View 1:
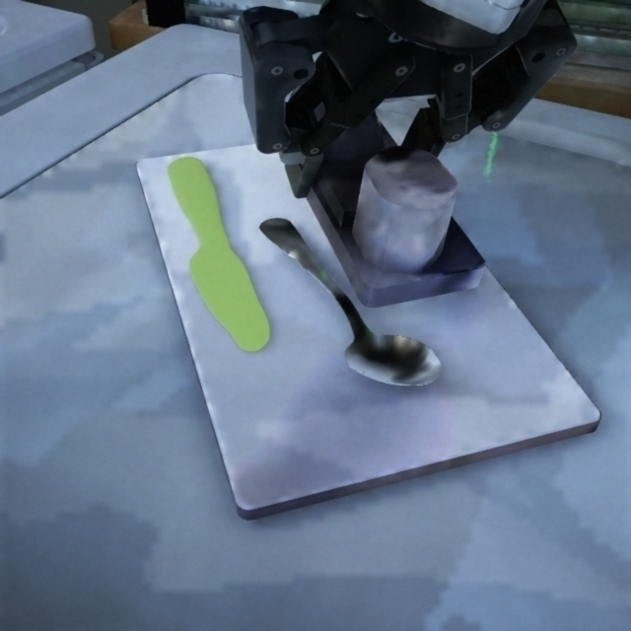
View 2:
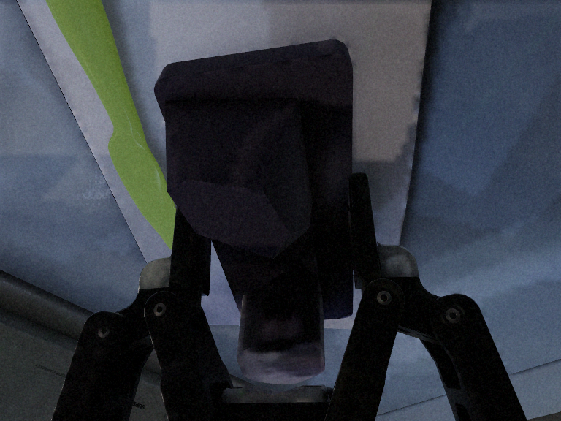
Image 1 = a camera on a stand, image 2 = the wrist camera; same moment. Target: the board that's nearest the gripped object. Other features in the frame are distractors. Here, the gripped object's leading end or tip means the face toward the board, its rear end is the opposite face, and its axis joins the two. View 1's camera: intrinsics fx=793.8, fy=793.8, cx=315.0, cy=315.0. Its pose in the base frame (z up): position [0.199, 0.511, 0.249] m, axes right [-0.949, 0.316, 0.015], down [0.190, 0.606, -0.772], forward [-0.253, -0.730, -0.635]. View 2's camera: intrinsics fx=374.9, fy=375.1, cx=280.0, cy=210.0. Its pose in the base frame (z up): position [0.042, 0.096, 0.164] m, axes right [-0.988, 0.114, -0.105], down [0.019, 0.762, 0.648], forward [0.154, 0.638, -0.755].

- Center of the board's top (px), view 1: (326, 262)
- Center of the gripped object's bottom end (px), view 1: (366, 202)
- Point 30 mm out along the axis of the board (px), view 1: (327, 212)
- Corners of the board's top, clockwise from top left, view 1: (134, 159), (373, 127), (613, 416), (239, 510)
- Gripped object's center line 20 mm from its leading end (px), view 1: (373, 168)
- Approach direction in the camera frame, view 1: [-0.01, 0.77, 0.64]
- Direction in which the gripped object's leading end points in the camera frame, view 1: [-0.12, 0.72, 0.68]
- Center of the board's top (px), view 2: (248, 173)
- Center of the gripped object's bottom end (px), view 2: (280, 217)
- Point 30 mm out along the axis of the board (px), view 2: (236, 212)
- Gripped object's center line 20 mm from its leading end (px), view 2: (279, 255)
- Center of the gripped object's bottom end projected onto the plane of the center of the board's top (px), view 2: (287, 174)
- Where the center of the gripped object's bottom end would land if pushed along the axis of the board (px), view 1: (362, 257)
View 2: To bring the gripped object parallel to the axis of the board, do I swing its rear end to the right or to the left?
Left
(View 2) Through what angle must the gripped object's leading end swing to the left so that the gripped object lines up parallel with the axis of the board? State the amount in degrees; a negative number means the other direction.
-6
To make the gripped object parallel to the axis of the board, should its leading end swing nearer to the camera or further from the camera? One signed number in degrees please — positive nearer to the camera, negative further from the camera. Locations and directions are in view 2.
-4
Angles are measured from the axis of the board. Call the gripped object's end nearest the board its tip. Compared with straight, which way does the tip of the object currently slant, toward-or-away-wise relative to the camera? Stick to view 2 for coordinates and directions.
Toward the camera
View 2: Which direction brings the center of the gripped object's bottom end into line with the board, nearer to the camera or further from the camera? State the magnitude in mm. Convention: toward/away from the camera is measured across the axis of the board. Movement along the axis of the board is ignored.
5.1 mm further
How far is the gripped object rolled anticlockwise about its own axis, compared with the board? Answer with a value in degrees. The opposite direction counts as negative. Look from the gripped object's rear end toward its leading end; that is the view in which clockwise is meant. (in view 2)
1
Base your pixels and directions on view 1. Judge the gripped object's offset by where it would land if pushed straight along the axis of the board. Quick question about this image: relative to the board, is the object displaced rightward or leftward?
It's displaced rightward.
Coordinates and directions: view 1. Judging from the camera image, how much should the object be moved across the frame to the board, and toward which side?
18.7 mm toward the left
